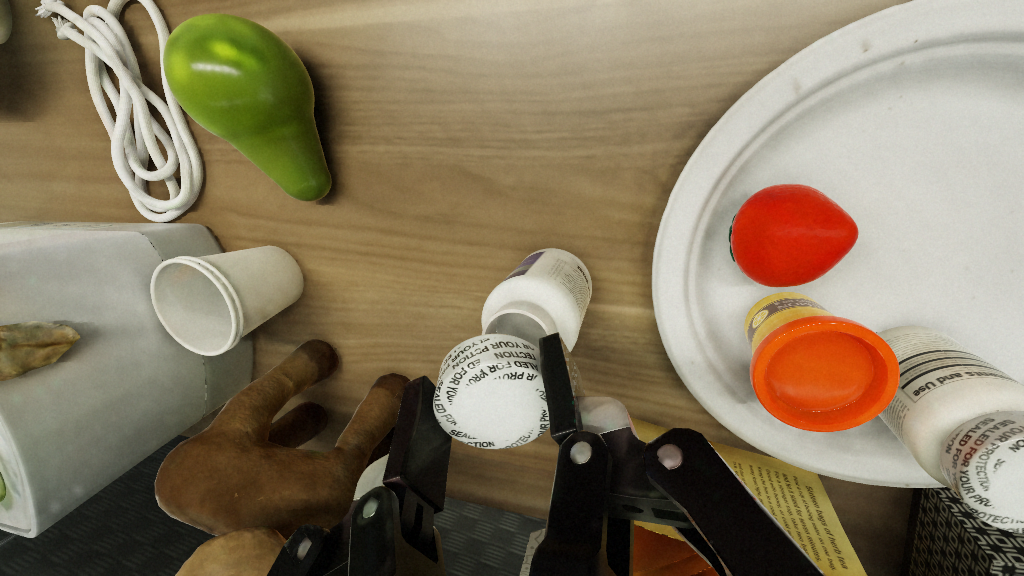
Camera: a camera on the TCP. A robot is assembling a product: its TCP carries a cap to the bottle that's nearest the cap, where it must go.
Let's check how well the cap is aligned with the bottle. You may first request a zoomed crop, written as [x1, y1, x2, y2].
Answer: [400, 250, 610, 460]
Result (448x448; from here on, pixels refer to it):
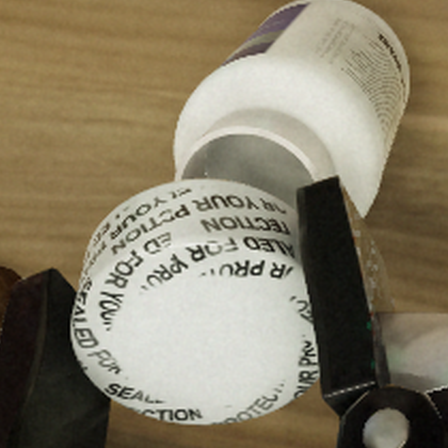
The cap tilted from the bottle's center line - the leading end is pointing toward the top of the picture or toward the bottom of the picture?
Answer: Up
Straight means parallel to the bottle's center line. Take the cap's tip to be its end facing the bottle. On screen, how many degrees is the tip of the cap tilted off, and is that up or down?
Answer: 14°, up
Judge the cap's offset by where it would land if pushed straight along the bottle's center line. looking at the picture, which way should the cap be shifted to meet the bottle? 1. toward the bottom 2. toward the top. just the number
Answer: 1
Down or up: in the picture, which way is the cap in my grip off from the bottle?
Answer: up
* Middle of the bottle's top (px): (248, 201)
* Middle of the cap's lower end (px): (203, 265)
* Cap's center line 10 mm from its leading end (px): (202, 310)
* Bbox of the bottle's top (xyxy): [174, 126, 328, 271]
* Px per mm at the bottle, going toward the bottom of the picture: 4.6
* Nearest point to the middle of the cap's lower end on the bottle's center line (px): (195, 286)
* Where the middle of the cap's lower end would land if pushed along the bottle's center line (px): (255, 182)
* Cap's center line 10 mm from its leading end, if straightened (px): (182, 297)
